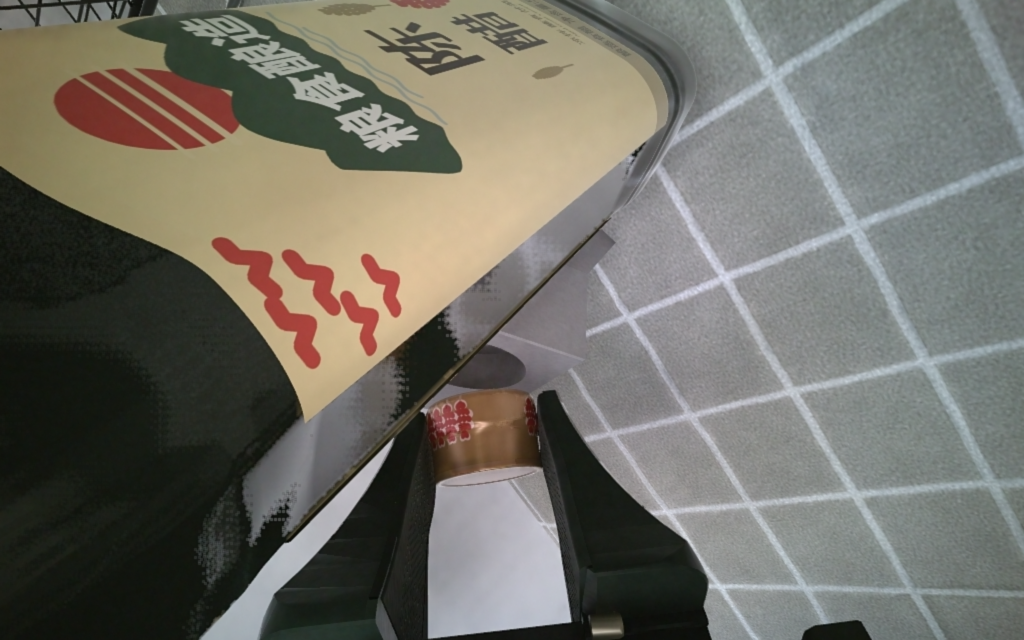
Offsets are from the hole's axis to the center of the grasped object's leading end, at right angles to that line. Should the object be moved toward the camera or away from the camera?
toward the camera
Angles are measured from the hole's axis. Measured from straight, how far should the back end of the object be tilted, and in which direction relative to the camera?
5°, toward the camera
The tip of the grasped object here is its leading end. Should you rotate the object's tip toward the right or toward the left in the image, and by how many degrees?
Toward the right, 15°
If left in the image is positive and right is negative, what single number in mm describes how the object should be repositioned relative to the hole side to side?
+5 mm
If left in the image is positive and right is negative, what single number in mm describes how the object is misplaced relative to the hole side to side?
-5 mm
